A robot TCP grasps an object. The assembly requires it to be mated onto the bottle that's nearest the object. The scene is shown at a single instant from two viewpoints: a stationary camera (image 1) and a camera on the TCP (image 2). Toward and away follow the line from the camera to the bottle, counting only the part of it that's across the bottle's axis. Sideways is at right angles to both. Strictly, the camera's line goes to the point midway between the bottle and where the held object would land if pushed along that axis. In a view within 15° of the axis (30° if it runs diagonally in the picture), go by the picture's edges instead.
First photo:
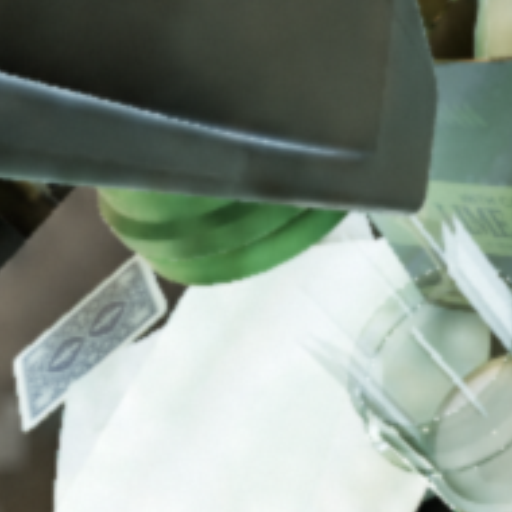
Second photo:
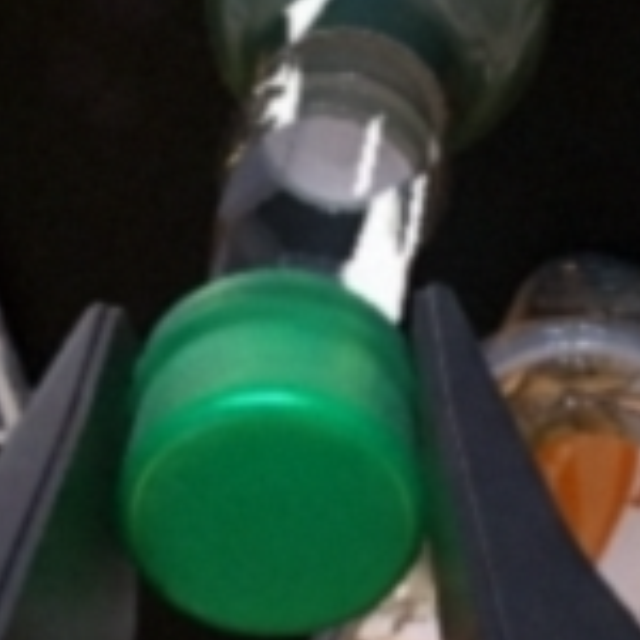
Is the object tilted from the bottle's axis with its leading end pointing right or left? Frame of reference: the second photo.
left
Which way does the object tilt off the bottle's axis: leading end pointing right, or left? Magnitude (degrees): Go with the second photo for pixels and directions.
left, 6.2°
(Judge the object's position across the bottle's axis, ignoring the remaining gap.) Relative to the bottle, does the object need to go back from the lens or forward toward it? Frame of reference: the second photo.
Forward toward the lens, 2.3 mm.
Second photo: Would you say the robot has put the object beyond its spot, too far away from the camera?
Yes
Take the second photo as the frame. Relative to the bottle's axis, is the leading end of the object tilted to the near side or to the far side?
far side
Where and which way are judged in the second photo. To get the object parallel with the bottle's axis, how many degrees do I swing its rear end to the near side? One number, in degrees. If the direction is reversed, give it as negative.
-6.6
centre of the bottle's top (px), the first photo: (373, 277)
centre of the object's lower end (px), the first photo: (259, 183)
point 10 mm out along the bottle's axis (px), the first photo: (321, 217)
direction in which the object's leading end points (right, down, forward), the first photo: [0.40, 0.67, 0.63]
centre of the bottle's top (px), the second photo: (308, 268)
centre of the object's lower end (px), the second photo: (276, 393)
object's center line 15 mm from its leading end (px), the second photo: (272, 492)
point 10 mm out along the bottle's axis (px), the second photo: (294, 324)
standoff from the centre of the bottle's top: 17.8 mm
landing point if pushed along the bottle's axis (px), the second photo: (304, 287)
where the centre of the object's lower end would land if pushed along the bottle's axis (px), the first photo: (359, 294)
